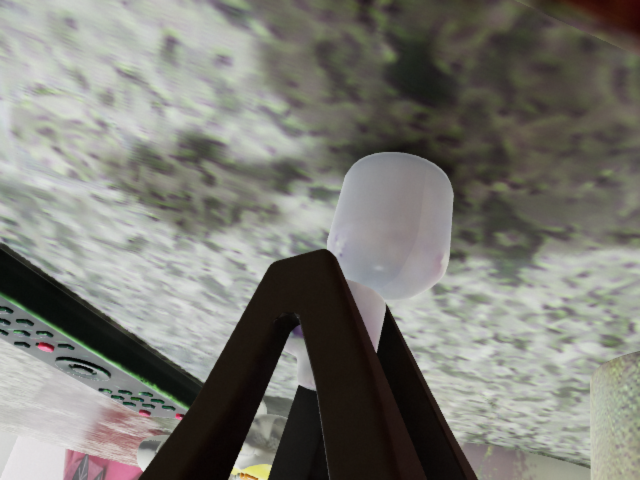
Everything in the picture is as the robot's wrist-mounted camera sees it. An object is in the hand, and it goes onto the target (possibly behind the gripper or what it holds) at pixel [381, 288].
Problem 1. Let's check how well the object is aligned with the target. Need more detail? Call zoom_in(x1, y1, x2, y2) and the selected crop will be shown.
zoom_in(170, 160, 470, 460)
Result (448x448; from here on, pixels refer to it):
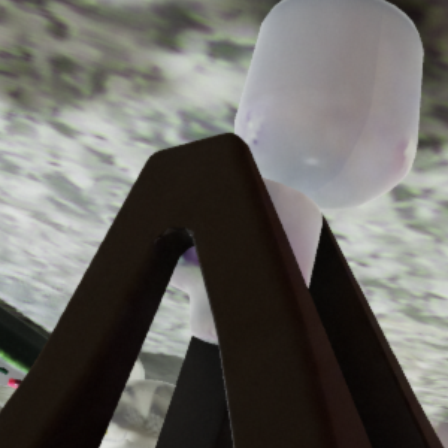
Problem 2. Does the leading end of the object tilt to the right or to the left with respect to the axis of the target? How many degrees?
0 degrees
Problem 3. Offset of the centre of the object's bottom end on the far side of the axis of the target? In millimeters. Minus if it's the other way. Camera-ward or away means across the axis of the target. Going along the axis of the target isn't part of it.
-9.3
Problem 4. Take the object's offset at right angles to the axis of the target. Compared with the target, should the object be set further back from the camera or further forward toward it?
Further back
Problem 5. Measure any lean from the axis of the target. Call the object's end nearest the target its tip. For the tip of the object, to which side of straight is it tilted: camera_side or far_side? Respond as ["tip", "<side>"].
["tip", "camera_side"]
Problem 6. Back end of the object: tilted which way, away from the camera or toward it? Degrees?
Away from the camera, 5°
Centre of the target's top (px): (315, 191)
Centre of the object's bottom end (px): (246, 199)
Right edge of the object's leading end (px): (323, 214)
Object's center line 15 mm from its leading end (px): (225, 298)
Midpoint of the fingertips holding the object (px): (239, 179)
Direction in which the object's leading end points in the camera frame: [0.20, -0.89, 0.41]
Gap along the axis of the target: 7.9 mm
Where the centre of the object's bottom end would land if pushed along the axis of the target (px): (256, 152)
